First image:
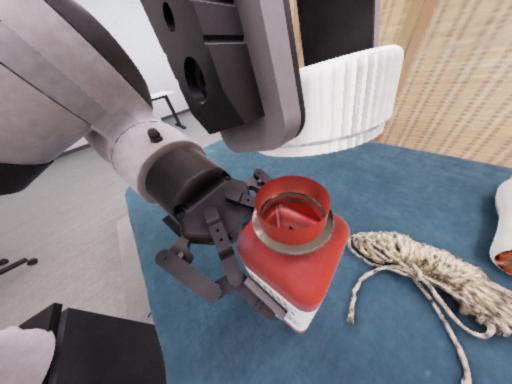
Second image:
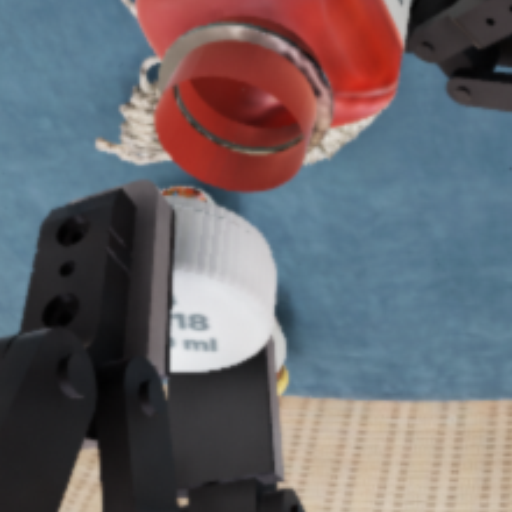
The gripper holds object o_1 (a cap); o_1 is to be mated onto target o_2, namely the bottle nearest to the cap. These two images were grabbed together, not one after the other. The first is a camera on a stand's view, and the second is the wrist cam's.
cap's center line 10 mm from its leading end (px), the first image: (308, 102)
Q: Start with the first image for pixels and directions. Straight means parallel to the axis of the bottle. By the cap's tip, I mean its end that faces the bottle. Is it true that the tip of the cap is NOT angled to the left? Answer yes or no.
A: yes
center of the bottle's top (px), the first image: (290, 214)
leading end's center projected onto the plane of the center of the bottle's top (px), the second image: (232, 118)
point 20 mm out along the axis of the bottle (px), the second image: (219, 159)
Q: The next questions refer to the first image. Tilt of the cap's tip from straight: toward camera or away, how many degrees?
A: Toward, 10°
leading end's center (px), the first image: (309, 135)
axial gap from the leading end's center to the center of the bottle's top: 43 mm
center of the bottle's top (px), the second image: (243, 100)
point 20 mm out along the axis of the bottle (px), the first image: (290, 187)
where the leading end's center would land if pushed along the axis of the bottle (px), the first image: (304, 213)
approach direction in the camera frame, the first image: [0.17, 0.72, 0.67]
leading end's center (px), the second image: (176, 255)
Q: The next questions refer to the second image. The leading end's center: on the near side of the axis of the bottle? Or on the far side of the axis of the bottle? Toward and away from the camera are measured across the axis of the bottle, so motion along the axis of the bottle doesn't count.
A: far side
